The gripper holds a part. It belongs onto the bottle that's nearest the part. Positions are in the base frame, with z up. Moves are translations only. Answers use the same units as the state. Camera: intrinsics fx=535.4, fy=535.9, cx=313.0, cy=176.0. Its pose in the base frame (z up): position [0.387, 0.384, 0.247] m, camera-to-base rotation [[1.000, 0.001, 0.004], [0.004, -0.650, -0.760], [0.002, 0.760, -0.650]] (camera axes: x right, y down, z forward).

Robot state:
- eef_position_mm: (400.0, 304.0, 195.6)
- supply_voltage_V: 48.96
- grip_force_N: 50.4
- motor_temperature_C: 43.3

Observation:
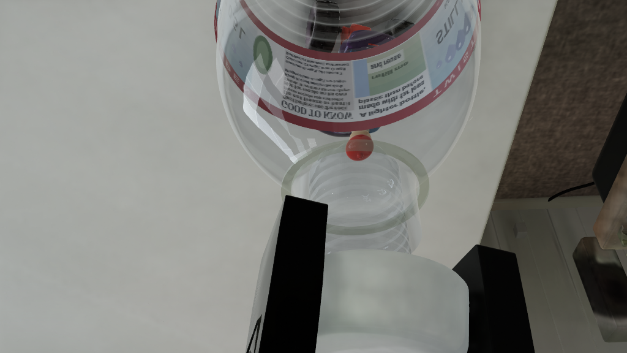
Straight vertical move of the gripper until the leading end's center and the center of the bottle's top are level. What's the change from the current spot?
(0.0, 0.0, -8.0)
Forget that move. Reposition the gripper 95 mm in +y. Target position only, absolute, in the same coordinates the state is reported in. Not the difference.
(400.0, 399.0, 195.6)
